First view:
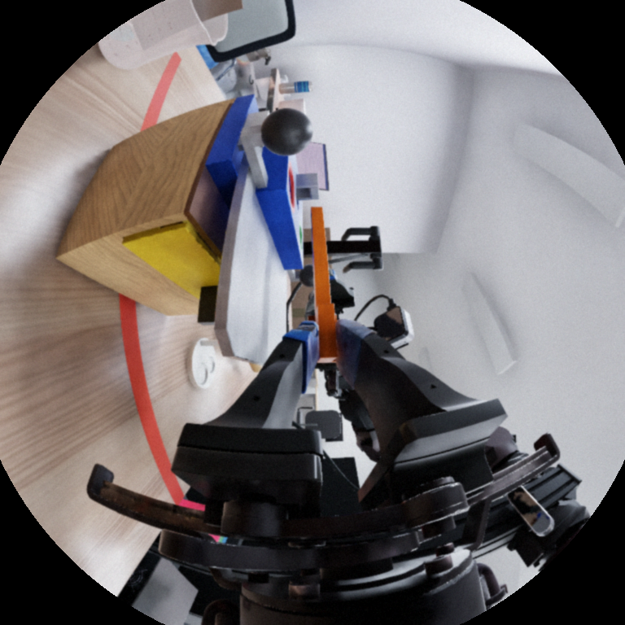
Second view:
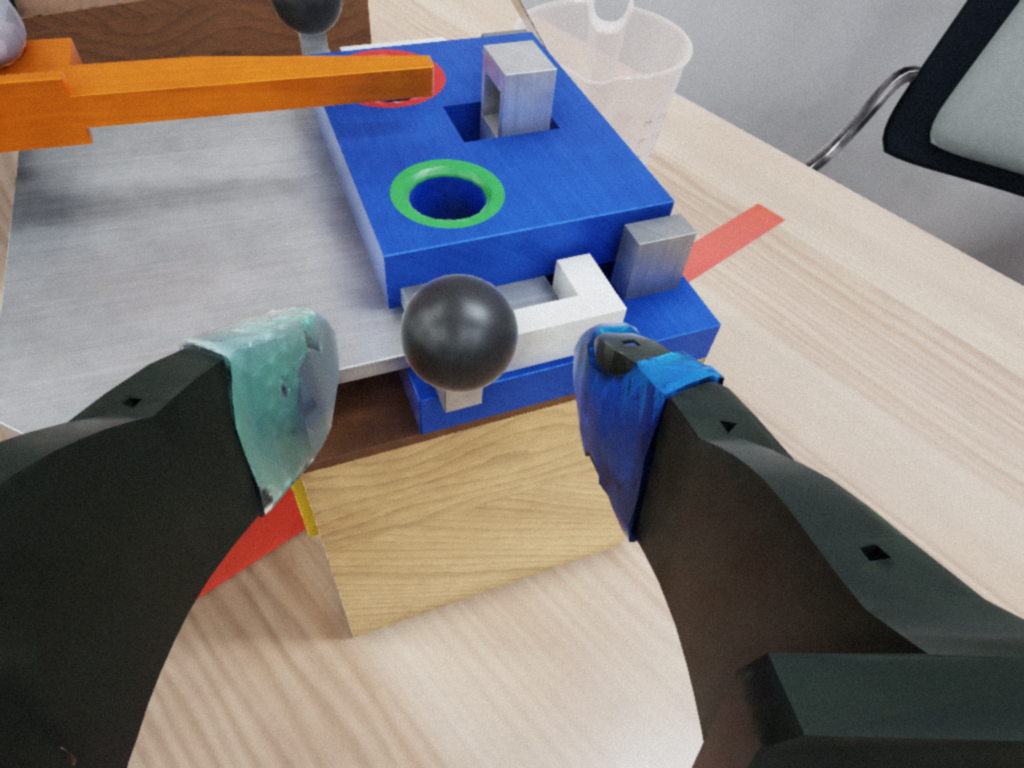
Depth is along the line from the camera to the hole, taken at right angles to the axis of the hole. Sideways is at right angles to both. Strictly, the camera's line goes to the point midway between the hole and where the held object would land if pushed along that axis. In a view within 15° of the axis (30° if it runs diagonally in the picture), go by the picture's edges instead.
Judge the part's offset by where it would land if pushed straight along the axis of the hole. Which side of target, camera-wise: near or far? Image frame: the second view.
Near.
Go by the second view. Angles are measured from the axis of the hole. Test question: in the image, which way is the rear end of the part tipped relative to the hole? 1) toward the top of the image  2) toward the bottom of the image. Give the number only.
1
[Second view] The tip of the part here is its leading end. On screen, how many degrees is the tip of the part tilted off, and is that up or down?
2°, down
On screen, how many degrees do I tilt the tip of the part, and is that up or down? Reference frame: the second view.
2°, up
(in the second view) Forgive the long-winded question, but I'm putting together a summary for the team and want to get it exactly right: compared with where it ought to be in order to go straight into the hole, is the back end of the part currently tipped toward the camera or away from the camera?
Away
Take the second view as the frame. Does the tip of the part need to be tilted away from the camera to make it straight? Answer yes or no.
yes
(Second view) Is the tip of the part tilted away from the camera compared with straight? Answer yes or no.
no
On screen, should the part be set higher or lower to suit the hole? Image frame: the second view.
lower
